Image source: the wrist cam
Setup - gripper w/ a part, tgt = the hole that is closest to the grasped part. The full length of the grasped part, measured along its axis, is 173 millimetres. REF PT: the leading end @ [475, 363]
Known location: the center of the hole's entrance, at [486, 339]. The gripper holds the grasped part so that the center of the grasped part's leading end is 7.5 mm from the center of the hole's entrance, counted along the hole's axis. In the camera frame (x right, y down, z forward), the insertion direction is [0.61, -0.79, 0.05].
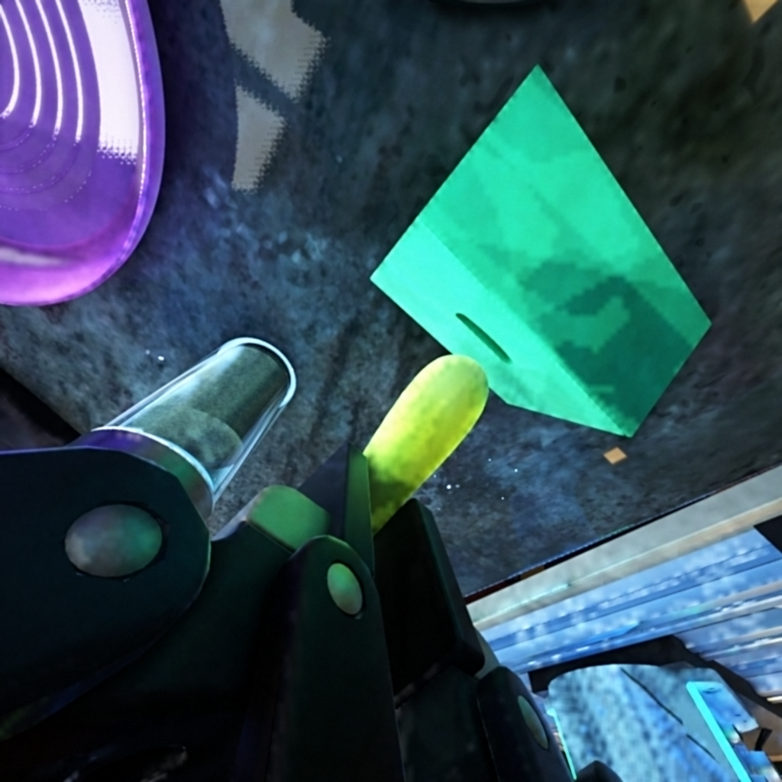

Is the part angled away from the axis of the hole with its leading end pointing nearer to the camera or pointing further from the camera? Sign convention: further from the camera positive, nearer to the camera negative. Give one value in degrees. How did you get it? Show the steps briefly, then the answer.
If it were straight, the part would be seen about 73° from end-on
It's seen about 67° from end-on
Its tail end leans 73 - 67 = 6° nearer to the camera, so its leading end points further from the camera
Final answer: 6
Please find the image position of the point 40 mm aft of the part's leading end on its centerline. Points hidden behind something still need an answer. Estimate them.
[389, 480]
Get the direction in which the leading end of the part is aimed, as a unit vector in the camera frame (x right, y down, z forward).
[0.61, -0.78, 0.15]
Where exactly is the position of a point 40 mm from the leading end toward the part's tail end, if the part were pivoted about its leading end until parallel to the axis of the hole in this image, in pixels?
[389, 478]
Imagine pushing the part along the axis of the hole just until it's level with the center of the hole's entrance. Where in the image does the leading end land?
[491, 342]
